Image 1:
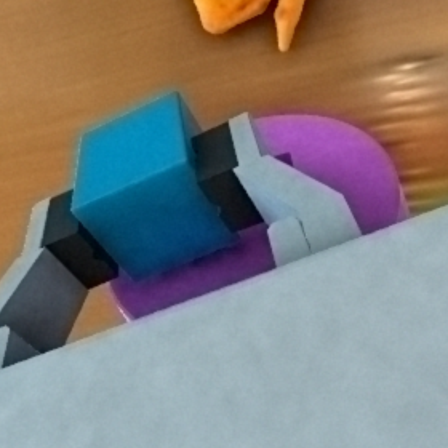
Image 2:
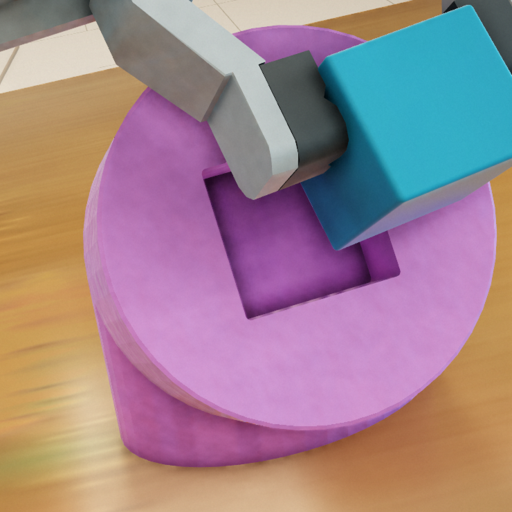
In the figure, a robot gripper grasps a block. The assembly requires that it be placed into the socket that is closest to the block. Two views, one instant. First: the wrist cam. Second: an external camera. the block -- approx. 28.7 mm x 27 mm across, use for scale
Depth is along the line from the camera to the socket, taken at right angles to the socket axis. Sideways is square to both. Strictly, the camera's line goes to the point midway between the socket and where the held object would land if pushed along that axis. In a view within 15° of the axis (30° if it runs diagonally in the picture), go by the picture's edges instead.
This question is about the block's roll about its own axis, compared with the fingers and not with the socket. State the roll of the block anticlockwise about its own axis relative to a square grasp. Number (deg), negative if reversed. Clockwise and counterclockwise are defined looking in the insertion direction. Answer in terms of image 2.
1

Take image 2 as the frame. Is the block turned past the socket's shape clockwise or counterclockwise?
counterclockwise

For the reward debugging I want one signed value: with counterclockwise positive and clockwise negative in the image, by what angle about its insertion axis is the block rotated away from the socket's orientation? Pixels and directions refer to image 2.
6°

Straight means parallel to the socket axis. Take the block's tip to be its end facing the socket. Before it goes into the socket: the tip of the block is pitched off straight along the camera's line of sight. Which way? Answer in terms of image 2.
Toward the lens

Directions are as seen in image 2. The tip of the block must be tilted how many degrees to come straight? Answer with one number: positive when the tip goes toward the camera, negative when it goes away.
-5°

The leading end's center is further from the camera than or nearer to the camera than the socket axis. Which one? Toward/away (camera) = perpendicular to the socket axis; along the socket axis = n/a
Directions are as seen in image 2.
further

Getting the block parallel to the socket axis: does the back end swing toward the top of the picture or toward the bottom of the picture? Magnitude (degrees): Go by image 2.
down, 8°
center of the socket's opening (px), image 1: (239, 202)
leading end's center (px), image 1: (182, 220)
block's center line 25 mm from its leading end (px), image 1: (135, 155)
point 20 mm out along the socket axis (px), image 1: (211, 143)
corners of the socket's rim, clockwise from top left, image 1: (186, 182), (290, 151), (307, 227), (179, 260)
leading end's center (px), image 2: (366, 163)
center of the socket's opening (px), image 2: (301, 222)
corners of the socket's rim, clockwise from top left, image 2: (200, 170), (353, 127), (401, 275), (247, 321)
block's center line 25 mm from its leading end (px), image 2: (427, 108)
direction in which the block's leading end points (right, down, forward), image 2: [-0.09, 0.25, 0.96]
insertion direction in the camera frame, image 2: [-0.08, 0.10, 0.99]
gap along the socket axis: 5.0 mm
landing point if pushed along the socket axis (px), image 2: (356, 169)
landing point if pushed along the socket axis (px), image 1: (189, 234)
